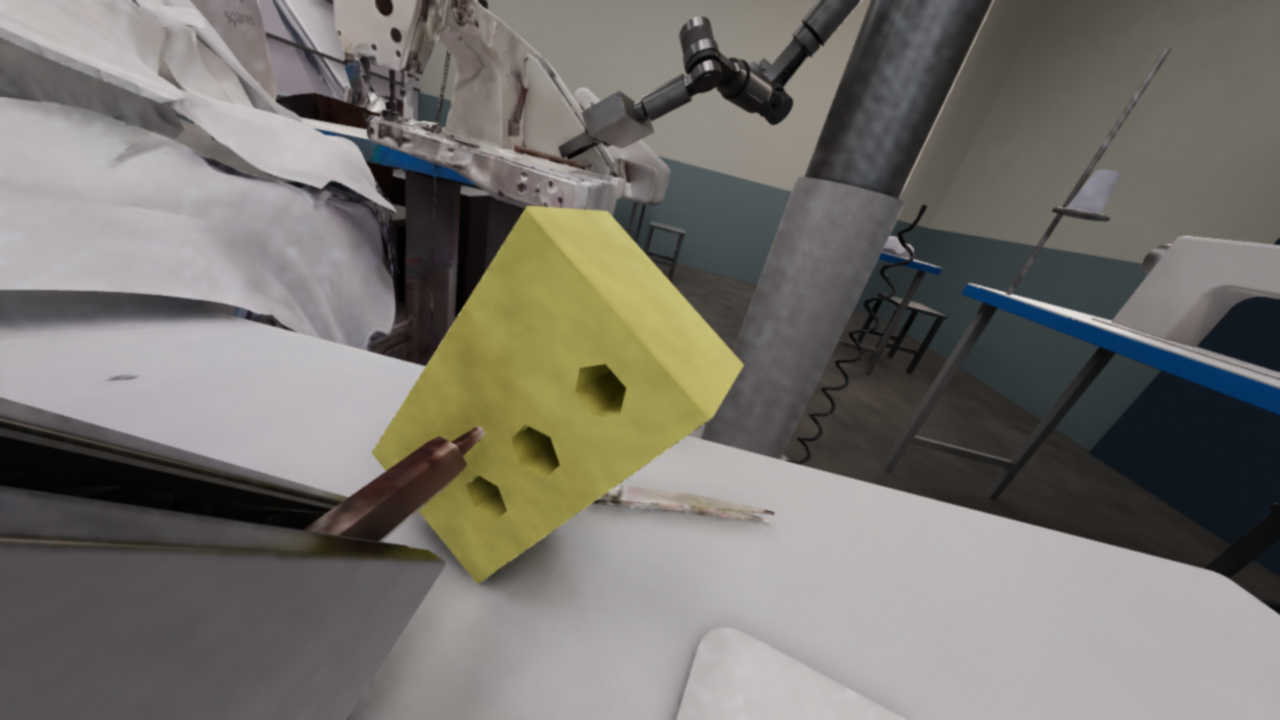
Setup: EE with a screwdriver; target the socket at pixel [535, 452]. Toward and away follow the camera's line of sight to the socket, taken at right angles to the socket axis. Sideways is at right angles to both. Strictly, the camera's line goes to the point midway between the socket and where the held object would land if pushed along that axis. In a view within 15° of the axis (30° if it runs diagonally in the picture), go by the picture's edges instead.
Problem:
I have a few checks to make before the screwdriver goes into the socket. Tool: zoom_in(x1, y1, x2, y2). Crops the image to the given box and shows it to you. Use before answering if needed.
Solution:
zoom_in(320, 220, 690, 590)
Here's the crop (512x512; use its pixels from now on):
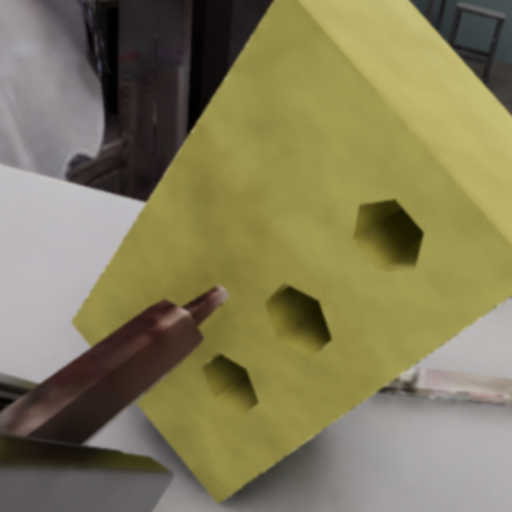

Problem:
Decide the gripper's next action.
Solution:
Swing the screwdriver's tail end 6 degrees toward the top of the picture and 7 degrees to the near side, pivoting on its leading end. Shift the screwdriver 8.9 mm toward the bottom of the picture and 3.8 mm to the near side. Then push it straight in.

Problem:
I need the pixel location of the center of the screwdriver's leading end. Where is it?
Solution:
x=222, y=292

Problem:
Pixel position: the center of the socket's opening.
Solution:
x=297, y=321

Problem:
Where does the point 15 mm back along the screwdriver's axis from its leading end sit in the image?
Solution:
x=122, y=369

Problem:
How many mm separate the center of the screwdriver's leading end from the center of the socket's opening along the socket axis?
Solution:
4.4 mm

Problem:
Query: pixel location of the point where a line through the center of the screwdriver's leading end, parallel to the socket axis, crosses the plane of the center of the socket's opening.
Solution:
x=245, y=278

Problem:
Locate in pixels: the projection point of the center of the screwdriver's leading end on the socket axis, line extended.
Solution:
x=276, y=337
